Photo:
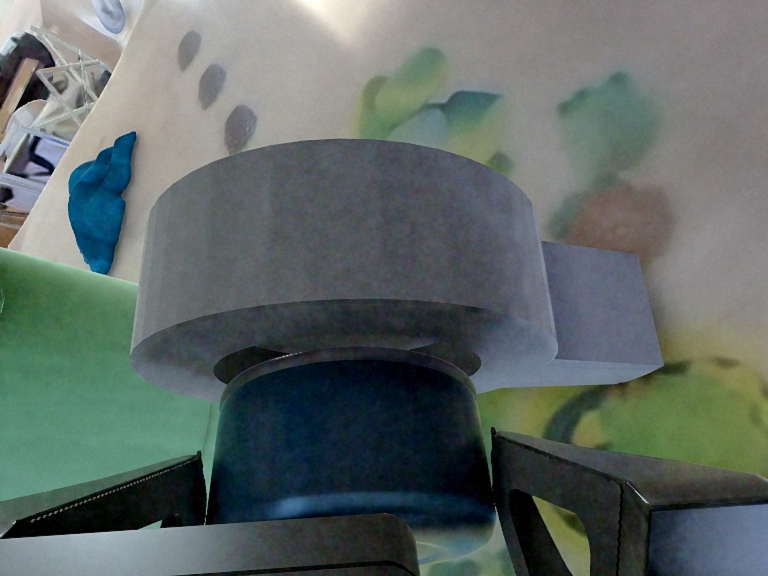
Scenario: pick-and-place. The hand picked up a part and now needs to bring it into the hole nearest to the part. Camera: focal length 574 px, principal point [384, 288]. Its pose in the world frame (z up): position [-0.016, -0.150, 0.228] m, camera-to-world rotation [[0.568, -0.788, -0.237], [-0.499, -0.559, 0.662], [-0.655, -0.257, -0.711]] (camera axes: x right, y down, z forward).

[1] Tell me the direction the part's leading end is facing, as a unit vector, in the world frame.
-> [0.50, 0.86, -0.14]
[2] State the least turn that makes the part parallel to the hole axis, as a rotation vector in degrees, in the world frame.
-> [6, -5, -8]
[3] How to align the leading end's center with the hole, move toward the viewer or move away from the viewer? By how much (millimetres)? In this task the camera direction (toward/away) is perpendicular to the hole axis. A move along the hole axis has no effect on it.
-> away, 0.7 mm
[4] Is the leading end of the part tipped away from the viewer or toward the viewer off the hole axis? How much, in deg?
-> away, 11.0 degrees
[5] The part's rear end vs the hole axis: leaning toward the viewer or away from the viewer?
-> toward
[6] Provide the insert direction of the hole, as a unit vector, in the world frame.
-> [0.62, 0.79, 0.00]
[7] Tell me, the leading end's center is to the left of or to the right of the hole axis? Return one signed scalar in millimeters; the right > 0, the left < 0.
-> 0.0
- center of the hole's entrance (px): [349, 373]
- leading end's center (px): [350, 402]
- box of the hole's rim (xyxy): [213, 334, 480, 399]
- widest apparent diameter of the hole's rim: 268 px
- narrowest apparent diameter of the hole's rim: 65 px
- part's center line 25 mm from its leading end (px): [352, 494]
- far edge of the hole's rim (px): [349, 399]
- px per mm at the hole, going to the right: 3.5
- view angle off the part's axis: 68.1 degrees
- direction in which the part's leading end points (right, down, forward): [-0.05, -0.84, 0.55]
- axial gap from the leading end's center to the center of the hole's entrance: 8.5 mm
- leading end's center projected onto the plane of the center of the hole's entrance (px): [349, 373]
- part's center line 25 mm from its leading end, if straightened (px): [352, 496]
